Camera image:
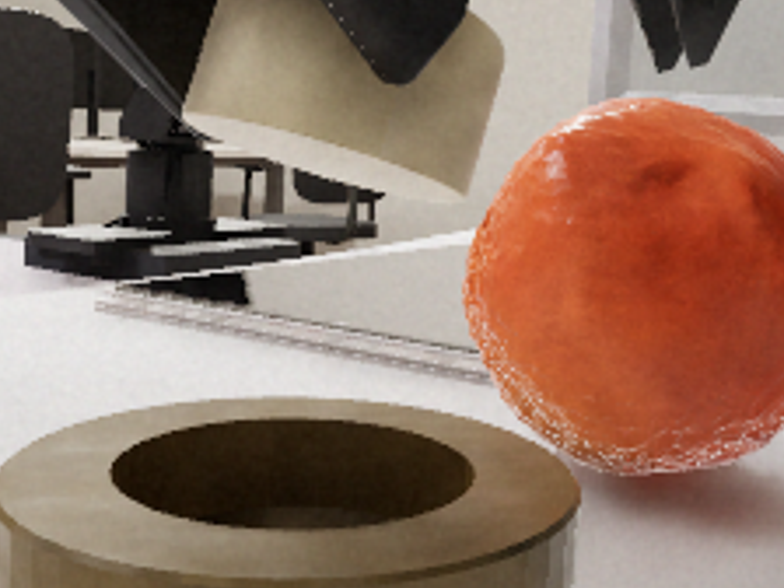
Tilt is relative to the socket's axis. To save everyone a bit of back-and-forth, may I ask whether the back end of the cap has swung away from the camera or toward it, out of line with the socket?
Away
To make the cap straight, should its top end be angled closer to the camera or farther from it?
It should be angled closer to the camera.
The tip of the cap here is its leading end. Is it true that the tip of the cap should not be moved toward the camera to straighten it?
Yes
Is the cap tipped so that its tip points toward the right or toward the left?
Its tip points toward the left.
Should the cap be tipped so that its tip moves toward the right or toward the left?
Its tip should move toward the right.
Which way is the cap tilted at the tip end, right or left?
Left
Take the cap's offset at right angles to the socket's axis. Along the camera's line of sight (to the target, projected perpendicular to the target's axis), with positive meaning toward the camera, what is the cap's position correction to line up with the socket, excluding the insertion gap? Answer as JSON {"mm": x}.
{"mm": 7}
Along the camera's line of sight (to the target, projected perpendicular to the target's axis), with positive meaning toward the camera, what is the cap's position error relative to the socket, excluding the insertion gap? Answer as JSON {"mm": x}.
{"mm": -7}
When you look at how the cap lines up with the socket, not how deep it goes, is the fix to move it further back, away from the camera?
No
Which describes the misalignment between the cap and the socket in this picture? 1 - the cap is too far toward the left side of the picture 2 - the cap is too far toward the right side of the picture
2
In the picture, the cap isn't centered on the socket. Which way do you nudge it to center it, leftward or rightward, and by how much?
Leftward, 1 mm
